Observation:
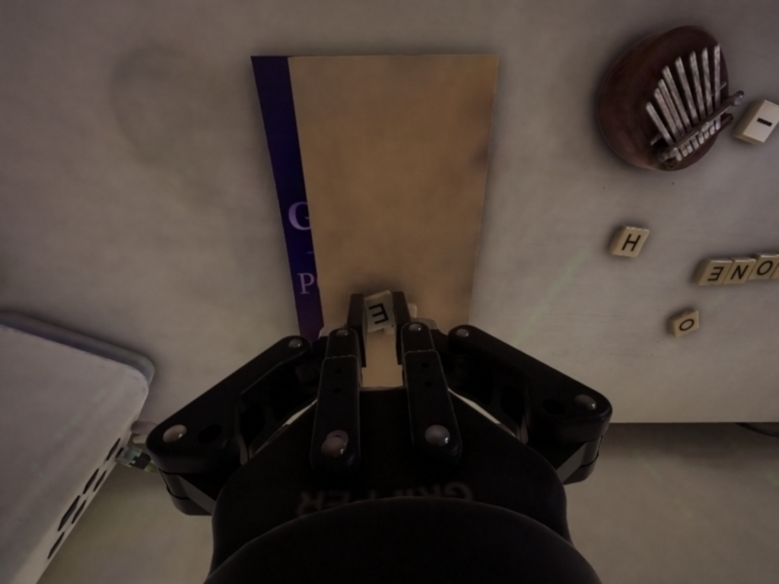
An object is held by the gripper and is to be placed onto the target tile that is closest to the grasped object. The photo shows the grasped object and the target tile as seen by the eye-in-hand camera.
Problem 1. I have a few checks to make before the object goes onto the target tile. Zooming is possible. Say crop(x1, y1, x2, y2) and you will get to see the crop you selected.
crop(280, 210, 430, 360)
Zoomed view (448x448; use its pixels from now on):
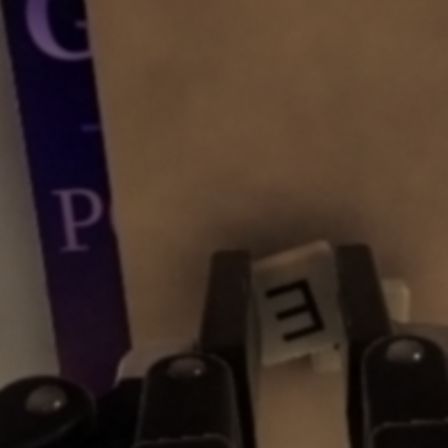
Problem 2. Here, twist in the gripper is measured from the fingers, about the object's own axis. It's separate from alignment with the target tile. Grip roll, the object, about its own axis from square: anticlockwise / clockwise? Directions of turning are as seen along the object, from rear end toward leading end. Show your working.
Across its leading end, its midline runs from (245, 314) to (343, 282)
Square in the fingers, that would run from (242, 301) to (345, 294)
So it's rolled about 16° anticlockwise
Answer: Anticlockwise
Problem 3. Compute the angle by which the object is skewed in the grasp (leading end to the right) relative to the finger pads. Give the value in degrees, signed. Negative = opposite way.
0
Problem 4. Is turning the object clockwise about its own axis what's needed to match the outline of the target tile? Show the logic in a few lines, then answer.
Across its leading end, its midline runs from (245, 314) to (343, 282)
Matched to the target tile, that would run from (242, 301) to (345, 295)
So it's rolled about 17° anticlockwise
Answer: Yes
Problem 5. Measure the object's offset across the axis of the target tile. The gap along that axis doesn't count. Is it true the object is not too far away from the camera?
Yes
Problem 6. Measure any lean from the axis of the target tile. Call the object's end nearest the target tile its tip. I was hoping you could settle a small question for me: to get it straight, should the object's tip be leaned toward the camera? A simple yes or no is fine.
Yes
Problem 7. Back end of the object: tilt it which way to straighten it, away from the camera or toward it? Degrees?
Away from the camera, 6°
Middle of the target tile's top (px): (360, 331)
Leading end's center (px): (294, 298)
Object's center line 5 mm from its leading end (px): (295, 310)
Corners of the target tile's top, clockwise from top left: (310, 292), (410, 286), (408, 368), (313, 375)
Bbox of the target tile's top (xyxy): [310, 286, 410, 375]
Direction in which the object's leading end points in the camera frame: [-0.06, -0.38, 0.92]
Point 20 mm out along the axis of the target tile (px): (375, 391)
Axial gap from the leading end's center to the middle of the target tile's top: 5.0 mm
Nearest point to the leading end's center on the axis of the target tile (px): (364, 345)
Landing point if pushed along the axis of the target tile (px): (292, 284)
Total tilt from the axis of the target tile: 6 deg
